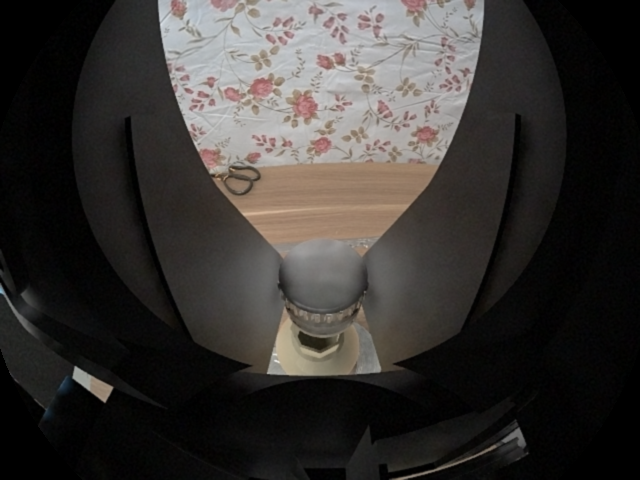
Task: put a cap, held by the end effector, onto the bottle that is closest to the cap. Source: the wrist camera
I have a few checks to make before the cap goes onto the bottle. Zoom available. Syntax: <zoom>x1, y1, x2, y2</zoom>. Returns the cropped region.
<zoom>250, 230, 390, 370</zoom>
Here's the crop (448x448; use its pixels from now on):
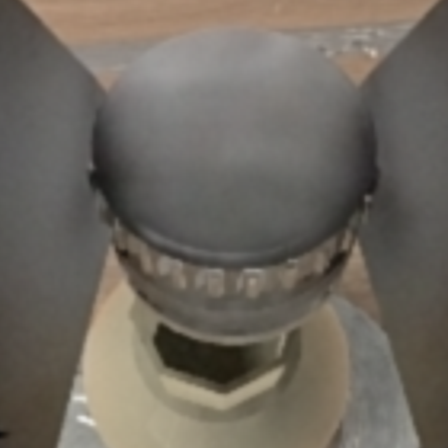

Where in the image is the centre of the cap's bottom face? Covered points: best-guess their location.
(233, 236)

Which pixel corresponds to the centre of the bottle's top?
(218, 308)

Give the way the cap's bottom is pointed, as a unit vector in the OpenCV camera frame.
[0.01, 0.64, 0.77]

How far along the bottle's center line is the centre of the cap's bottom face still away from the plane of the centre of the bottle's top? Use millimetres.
Unclear when looking along the axis: about 7 to 20 mm. A look from the side would settle it.

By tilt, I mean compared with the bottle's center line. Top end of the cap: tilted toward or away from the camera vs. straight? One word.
away

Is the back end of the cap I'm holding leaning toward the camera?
No.

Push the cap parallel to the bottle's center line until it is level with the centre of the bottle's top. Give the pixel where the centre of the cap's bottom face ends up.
(232, 265)

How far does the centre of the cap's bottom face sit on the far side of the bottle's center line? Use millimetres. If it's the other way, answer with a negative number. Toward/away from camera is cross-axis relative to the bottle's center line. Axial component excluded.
7.2

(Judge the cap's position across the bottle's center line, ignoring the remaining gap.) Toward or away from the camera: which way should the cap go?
Toward the camera

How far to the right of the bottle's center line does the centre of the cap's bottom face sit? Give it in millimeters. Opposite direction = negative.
2.4

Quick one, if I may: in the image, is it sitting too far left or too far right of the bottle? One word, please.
right

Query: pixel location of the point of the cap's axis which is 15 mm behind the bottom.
(233, 189)

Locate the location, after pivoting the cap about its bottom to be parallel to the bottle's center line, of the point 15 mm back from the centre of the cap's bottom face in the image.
(234, 198)

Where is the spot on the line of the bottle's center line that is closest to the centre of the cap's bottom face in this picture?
(217, 284)
